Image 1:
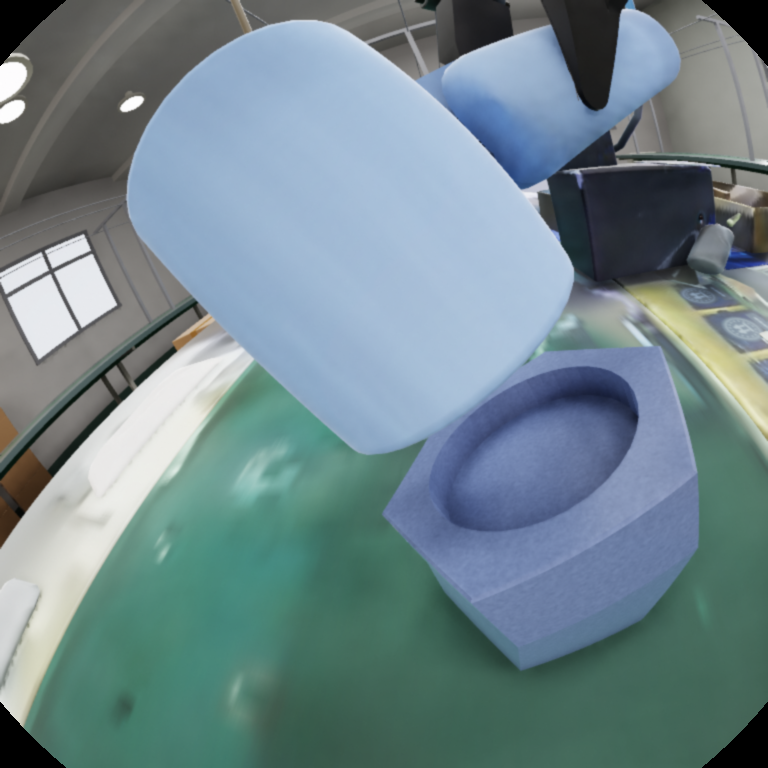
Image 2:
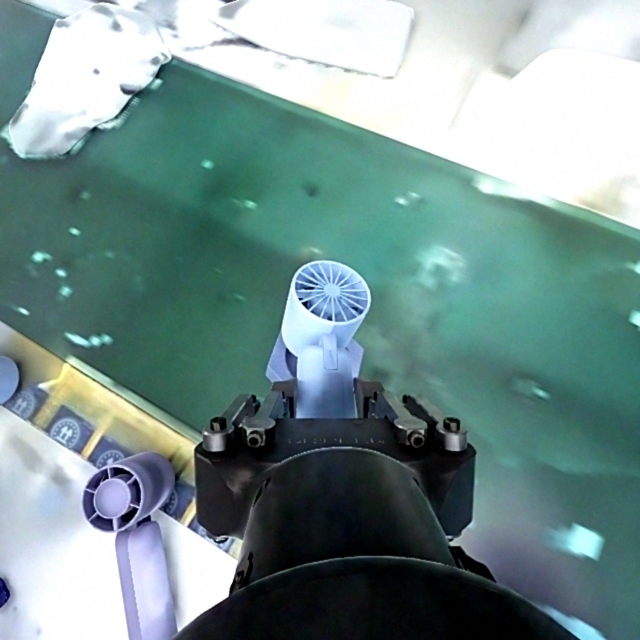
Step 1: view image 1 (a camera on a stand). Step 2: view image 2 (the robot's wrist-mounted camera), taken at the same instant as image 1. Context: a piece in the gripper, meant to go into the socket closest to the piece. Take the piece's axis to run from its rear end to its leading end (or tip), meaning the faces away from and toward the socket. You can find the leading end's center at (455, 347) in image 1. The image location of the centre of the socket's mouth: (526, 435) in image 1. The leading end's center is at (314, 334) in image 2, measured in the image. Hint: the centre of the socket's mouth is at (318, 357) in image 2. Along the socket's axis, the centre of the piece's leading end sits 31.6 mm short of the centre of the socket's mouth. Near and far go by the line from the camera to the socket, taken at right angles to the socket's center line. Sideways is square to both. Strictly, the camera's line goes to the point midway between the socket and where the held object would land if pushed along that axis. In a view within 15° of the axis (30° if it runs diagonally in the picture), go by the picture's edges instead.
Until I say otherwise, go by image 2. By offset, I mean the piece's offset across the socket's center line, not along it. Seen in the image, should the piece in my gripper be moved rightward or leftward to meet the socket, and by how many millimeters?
Rightward, 11.3 mm
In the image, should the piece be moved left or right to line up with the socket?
Right
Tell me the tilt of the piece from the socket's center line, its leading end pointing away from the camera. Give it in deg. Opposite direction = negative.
-8
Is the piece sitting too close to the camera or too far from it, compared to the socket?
Too far
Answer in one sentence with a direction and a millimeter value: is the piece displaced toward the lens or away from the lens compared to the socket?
It is displaced 2.0 mm away from the lens.
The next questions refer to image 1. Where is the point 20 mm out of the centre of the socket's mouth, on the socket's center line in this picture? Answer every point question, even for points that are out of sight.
(490, 369)
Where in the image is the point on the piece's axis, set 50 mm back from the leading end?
(269, 156)
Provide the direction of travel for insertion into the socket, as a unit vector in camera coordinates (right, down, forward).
[0.57, 0.79, 0.24]
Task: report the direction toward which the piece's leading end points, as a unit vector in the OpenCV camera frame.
[0.68, 0.70, 0.21]
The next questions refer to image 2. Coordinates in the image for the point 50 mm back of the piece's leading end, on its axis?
(330, 295)
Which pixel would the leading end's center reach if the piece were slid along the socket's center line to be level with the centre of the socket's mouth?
(307, 349)
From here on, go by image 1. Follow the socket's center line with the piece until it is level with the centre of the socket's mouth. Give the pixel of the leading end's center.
(525, 466)
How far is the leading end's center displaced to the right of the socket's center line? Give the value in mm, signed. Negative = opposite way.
-3.7
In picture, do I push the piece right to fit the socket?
Yes
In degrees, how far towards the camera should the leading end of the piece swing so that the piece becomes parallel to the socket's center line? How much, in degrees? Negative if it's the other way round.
1
